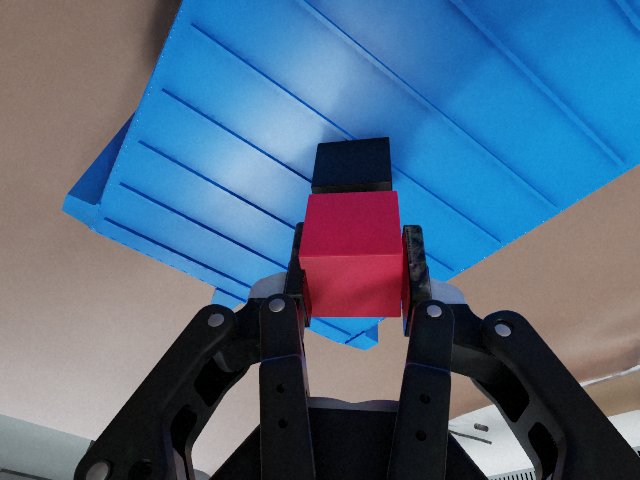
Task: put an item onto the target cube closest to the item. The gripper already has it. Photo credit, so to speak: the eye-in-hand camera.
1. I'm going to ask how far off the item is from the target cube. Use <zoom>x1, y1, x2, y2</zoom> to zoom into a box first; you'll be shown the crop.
<zoom>220, 90, 470, 340</zoom>
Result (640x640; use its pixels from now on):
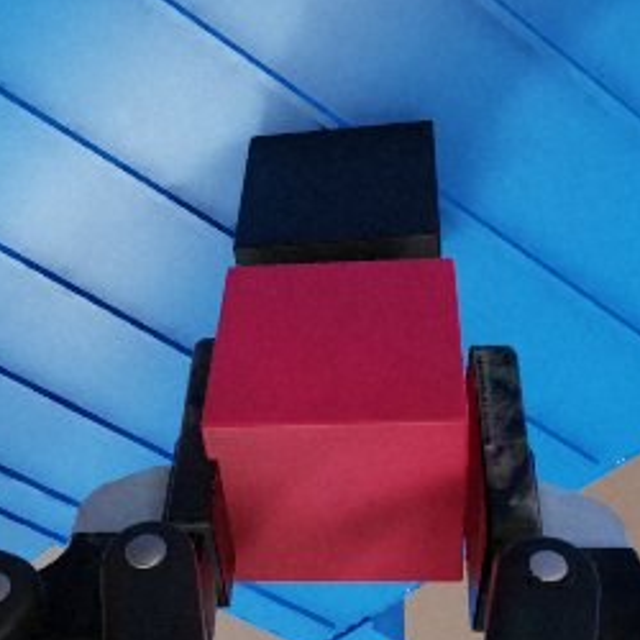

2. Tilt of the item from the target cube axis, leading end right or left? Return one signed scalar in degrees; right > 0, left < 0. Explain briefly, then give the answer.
Leading end at (345, 346)
30 mm back along its center line: (340, 482)
If it were straight, that would be at (340, 487)
The difference has a component of 0.1 px left
At about 6.88 px/mm, that's 0.1 / 6.88 = 0.0 mm
Its tail end leans asin(0.0 / 30) = 0° that way
Final answer: 0

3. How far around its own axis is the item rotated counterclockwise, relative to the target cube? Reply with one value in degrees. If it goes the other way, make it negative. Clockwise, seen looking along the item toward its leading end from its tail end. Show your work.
Across its leading end, its midline runs from (240, 349) to (452, 342)
Matched to the target cube, that would run from (241, 352) to (452, 339)
So it's rolled about 2° clockwise
Final answer: -2

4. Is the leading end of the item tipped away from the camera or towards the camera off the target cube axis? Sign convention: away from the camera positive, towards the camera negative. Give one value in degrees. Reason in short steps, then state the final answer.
Leading end at (345, 346)
30 mm back along its center line: (340, 482)
If it were straight, that would be at (340, 487)
The difference has a component of 4.8 px towards the camera
At about 4.33 px/mm, that's 4.8 / 4.33 = 1.1 mm
Its tail end leans asin(1.1 / 30) = 2° that way, so its leading end points away from the camera
Final answer: 2

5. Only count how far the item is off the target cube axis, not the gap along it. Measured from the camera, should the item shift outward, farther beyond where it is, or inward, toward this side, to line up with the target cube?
Outward

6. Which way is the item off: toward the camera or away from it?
Toward the camera, 6.0 mm.

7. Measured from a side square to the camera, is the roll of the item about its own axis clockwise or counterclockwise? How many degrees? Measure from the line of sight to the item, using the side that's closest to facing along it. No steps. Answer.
Counterclockwise, 5 degrees
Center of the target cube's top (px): (344, 318)
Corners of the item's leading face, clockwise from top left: (226, 265), (454, 255), (451, 418), (252, 422)
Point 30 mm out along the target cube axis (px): (340, 444)
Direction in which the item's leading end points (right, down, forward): [0.08, -0.69, 0.72]
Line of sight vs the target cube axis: 42 degrees
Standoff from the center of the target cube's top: 13.5 mm
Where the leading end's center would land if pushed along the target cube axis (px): (346, 293)
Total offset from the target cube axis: 6.0 mm
